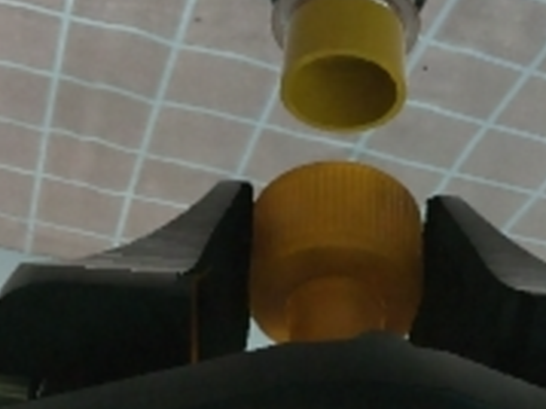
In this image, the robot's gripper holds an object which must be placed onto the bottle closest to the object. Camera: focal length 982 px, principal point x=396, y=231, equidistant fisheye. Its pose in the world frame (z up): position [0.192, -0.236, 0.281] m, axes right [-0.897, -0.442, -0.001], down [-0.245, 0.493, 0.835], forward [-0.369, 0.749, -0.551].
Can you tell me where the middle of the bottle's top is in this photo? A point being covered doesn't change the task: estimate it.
x=343, y=92
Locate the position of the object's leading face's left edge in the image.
x=249, y=222
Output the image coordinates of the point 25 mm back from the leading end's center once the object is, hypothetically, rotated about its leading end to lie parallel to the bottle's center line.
x=331, y=349
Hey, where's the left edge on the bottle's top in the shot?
x=278, y=90
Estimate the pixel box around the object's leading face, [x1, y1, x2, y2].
[250, 158, 422, 284]
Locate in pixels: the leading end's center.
x=336, y=225
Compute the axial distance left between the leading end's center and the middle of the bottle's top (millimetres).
30.4 mm
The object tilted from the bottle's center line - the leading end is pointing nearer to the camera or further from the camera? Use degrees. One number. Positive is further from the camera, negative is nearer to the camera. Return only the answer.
13
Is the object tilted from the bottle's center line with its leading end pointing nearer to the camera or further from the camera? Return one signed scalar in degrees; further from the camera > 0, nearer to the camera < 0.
13
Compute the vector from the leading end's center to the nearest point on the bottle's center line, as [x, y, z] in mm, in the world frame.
[0.5, -1.6, 0.0]
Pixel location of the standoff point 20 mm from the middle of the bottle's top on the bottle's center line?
x=339, y=173
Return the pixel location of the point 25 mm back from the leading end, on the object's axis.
x=334, y=331
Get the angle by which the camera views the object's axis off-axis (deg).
44°
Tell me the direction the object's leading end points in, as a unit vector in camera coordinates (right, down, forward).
[-0.03, -0.69, 0.72]
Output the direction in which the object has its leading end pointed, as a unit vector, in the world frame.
[-0.07, 0.21, -0.98]
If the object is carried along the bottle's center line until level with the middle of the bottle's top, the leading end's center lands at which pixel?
x=341, y=98
